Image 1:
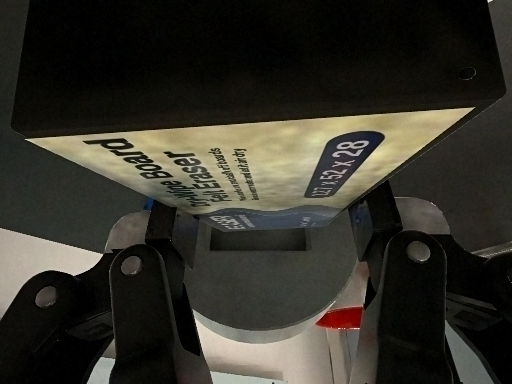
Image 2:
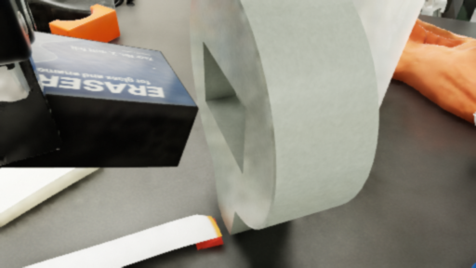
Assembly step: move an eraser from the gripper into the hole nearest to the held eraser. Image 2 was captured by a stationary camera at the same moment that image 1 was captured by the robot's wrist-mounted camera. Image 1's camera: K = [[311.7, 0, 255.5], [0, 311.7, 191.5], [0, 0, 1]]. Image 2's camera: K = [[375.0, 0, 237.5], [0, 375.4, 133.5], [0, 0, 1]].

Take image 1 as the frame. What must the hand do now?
Swing the eraser's back end 3 degrees to the right and 22 degrees away from the viewer, pivoting on its leading end. Move the eraser 7 mm to the left. Then slide it straight in.
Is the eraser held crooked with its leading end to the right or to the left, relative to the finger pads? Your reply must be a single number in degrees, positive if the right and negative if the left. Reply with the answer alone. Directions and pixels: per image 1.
0
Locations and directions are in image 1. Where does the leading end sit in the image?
(272, 199)
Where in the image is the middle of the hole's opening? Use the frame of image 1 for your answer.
(258, 221)
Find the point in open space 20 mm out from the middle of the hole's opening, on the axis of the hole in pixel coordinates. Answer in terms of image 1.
(259, 202)
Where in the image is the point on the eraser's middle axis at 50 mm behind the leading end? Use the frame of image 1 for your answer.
(269, 173)
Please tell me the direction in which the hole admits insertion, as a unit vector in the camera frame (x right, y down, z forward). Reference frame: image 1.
[-0.01, 0.56, 0.83]
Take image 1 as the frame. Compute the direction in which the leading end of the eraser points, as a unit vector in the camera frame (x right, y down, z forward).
[0.08, 0.21, 0.97]
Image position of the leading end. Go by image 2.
(169, 105)
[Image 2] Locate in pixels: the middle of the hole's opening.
(221, 103)
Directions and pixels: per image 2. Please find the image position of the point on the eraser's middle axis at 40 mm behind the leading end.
(73, 96)
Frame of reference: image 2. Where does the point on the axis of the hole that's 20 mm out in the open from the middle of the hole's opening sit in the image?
(178, 112)
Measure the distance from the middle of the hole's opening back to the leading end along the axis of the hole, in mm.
23 mm
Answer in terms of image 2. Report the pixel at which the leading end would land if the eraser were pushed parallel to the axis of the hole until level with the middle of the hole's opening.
(217, 96)
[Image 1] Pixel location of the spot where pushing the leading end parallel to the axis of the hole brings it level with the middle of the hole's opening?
(270, 221)
